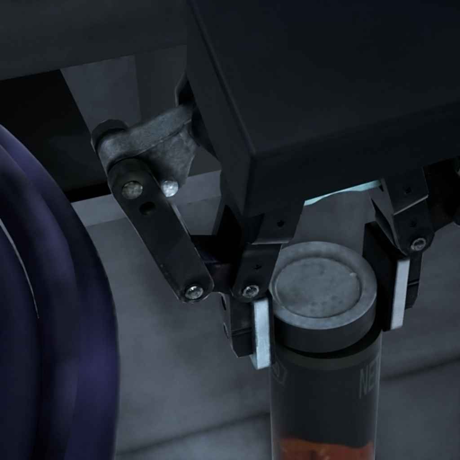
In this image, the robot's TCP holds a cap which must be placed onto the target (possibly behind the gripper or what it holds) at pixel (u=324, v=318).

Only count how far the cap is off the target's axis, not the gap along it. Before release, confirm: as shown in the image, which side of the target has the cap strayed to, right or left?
Left
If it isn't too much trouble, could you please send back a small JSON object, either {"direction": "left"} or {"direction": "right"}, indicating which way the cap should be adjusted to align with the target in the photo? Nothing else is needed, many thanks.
{"direction": "right"}
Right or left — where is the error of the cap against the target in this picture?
Left
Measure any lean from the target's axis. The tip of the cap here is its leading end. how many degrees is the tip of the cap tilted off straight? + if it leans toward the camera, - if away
-6.7°
